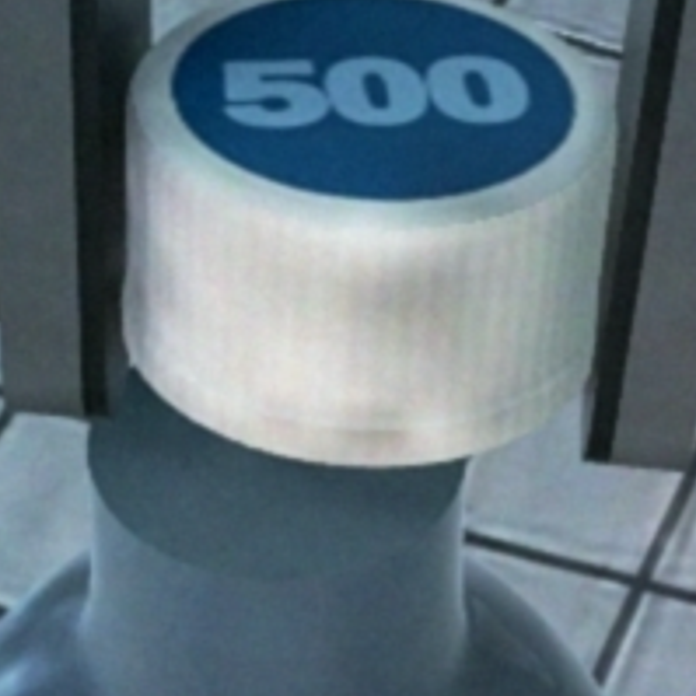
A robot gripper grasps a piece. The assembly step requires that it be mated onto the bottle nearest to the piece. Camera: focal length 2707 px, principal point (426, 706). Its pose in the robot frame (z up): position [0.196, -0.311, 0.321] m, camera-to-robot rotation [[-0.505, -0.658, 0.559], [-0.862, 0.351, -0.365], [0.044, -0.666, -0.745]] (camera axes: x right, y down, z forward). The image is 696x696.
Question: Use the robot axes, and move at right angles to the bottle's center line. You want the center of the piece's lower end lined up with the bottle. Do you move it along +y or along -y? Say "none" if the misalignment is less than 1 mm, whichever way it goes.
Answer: +y
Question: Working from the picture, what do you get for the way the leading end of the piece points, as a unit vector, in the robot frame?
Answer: [-0.07, 0.07, -1.00]
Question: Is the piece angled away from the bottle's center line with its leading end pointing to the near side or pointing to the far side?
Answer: Near side
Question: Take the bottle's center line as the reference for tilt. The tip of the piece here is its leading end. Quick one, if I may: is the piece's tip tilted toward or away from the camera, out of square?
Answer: Toward
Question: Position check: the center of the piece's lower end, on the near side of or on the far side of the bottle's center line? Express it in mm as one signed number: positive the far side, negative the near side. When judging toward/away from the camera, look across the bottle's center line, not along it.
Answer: 5.1
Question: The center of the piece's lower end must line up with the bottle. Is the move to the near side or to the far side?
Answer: Near side
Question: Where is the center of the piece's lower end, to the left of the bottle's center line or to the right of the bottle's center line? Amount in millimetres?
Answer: Right, 5.3 mm
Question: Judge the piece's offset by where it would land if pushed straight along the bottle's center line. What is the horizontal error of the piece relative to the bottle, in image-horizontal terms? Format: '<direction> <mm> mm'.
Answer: right 5.3 mm
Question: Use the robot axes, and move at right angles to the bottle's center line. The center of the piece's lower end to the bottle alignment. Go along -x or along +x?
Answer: -x
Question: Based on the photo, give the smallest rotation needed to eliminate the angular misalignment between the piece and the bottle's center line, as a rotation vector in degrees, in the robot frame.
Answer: [-4, -4, 0]
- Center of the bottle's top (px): (277, 444)
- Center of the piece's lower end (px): (360, 322)
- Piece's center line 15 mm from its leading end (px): (372, 120)
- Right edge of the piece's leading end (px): (597, 332)
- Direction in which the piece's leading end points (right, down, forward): [-0.06, 0.73, 0.68]
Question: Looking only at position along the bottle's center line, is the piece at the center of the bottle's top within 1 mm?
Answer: No
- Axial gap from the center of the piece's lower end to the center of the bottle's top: 6.3 mm
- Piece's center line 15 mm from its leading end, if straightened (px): (367, 133)
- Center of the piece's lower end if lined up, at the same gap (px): (278, 372)
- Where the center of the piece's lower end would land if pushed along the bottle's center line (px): (358, 394)
